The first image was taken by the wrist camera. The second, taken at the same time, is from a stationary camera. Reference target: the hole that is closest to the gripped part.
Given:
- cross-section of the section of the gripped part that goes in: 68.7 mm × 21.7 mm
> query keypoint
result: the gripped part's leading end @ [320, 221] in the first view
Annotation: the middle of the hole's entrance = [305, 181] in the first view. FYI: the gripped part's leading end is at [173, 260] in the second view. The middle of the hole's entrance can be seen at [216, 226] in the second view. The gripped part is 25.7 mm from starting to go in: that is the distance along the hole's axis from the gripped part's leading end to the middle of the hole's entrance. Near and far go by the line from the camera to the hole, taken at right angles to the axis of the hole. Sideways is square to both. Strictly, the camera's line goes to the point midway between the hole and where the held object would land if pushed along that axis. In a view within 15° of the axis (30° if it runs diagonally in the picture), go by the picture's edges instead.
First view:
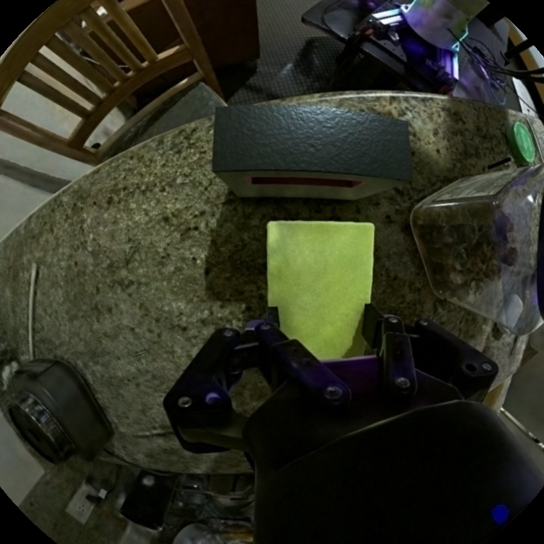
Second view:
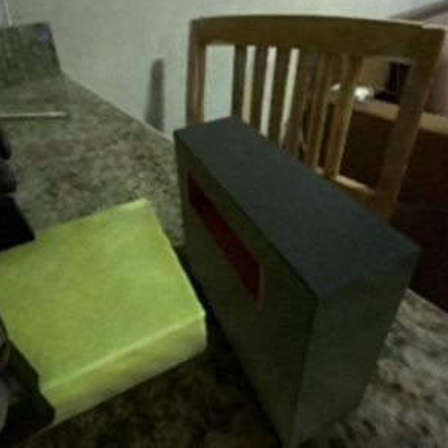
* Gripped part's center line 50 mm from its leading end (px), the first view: [318, 296]
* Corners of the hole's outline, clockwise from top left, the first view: [248, 177], [364, 181], [352, 187], [251, 184]
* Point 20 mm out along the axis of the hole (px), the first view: [305, 212]
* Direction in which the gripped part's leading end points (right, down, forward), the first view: [-0.01, -0.98, -0.18]
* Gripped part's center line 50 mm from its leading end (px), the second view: [52, 307]
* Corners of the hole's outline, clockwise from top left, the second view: [186, 169], [260, 265], [257, 305], [189, 202]
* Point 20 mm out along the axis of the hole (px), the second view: [177, 240]
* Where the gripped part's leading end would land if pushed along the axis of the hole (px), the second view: [226, 240]
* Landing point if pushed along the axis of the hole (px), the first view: [320, 182]
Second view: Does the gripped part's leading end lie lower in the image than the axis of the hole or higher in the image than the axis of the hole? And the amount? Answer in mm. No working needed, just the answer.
Lower, 7.0 mm
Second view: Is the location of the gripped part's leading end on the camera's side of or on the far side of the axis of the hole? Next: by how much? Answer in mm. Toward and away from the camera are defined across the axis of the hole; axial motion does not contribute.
Camera's side, 6.5 mm
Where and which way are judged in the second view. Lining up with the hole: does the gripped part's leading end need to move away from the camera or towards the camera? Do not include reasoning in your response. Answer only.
Away
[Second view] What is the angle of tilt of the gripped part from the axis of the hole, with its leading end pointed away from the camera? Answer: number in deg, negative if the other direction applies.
0
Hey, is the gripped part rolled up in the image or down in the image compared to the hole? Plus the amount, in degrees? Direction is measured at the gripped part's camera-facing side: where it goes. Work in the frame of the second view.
0°
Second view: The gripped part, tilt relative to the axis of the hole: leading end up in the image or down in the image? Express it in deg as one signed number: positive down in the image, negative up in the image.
-1
